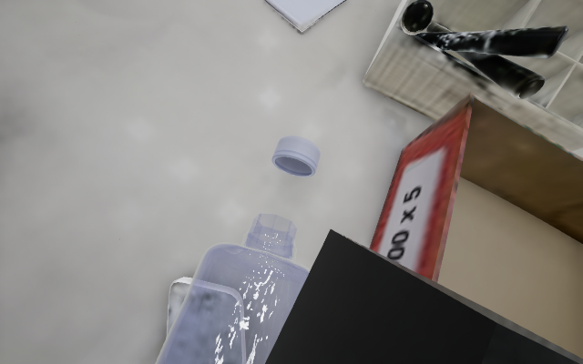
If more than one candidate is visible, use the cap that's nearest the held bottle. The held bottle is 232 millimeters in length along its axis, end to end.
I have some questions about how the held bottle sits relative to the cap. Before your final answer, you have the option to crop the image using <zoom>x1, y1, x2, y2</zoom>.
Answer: <zoom>140, 84, 420, 364</zoom>
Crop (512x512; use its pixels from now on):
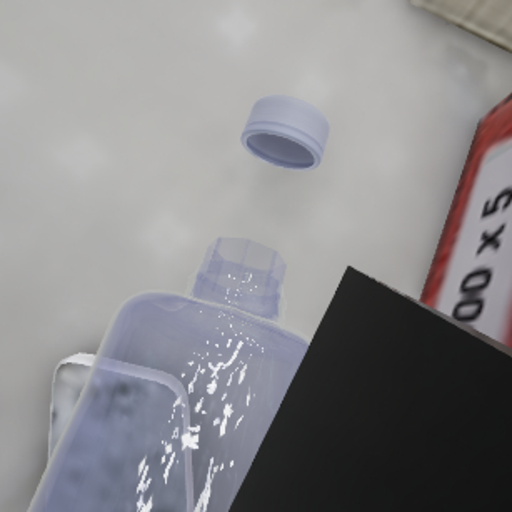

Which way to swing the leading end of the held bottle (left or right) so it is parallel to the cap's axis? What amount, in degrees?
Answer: Right, 2°

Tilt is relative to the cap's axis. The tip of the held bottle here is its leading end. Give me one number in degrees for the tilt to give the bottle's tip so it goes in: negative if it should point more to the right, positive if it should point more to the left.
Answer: -2°

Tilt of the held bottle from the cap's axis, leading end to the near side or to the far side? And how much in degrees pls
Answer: Far side, 14°

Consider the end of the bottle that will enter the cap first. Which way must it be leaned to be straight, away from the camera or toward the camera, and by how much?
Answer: Toward the camera, 14°

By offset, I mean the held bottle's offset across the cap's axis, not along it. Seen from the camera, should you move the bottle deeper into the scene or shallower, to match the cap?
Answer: Deeper

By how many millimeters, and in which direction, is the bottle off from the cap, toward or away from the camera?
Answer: 6 mm toward the camera
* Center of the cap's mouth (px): (280,152)
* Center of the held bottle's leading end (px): (247,255)
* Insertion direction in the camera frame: [0.29, -0.90, 0.33]
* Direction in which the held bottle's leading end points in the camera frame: [0.23, -0.81, 0.54]
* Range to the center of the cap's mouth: 14.3 cm
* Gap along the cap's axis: 40 mm
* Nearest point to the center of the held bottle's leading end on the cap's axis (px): (245,257)
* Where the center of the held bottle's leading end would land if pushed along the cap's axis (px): (283,145)
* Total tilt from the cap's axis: 14°
